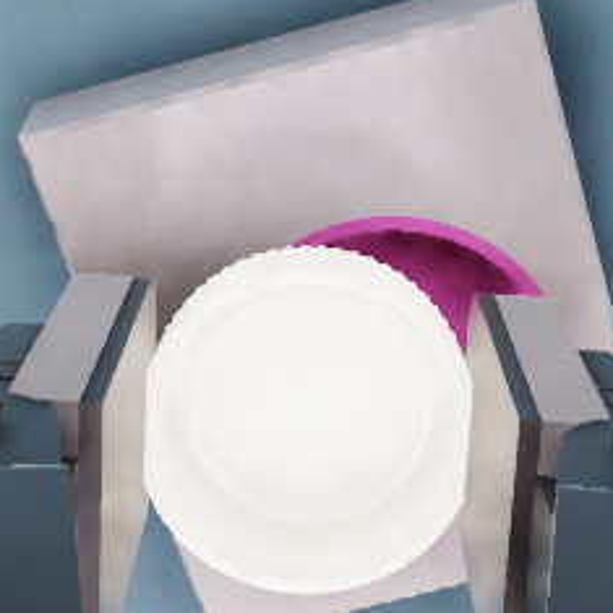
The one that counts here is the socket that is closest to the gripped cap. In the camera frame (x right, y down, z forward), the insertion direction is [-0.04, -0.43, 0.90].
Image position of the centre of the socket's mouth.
[392, 378]
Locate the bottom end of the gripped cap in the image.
[309, 396]
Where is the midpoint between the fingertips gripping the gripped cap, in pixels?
[308, 417]
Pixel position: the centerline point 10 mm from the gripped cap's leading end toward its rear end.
[309, 432]
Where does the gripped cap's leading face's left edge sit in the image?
[150, 395]
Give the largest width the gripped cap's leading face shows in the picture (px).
317 px
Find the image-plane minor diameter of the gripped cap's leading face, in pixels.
298 px
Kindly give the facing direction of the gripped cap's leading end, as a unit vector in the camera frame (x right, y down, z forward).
[-0.07, -0.29, 0.95]
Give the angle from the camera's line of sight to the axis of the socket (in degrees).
27°
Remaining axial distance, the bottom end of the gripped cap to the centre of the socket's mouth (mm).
7.2 mm
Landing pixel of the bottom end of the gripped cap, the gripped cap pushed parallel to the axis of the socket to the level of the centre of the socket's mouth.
[311, 361]
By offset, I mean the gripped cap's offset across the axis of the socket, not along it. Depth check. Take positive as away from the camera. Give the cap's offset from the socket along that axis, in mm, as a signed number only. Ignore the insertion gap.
-1.7
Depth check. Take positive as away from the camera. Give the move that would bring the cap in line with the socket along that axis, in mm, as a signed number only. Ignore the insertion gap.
+1.7
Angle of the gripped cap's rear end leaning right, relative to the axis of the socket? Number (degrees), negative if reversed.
1
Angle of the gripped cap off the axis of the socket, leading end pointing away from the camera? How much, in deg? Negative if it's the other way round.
9
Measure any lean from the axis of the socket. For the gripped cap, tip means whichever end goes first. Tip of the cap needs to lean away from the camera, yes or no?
No
